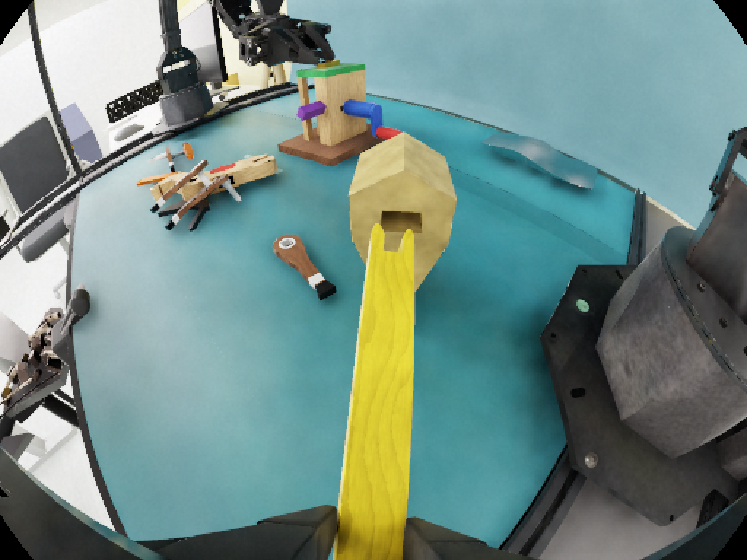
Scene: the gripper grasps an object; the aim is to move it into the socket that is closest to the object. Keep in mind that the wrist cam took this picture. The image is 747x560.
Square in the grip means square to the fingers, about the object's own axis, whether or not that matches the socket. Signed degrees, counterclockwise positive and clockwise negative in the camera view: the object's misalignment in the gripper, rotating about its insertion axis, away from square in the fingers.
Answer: -8°
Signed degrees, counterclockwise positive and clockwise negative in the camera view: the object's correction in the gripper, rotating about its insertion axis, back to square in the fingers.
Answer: 8°
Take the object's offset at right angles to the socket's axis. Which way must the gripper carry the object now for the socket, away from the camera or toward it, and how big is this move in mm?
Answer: Away from the camera, 7.5 mm.
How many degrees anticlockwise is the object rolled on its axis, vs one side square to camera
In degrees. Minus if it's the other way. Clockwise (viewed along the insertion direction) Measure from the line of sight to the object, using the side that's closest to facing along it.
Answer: -9
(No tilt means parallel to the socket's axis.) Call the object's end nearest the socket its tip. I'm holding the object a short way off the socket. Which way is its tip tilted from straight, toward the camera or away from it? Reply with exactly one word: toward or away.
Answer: toward
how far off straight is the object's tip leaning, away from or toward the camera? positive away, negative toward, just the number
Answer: -6°
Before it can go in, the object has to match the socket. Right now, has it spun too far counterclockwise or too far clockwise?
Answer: clockwise
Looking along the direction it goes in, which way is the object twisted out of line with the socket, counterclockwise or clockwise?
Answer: It's twisted 10° clockwise out of line.
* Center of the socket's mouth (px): (401,222)
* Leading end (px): (392,231)
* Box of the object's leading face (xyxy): [372, 221, 412, 240]
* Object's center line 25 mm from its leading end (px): (389,275)
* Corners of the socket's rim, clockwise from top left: (379,210), (424,212), (421,233), (379,231)
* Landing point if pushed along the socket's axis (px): (393,209)
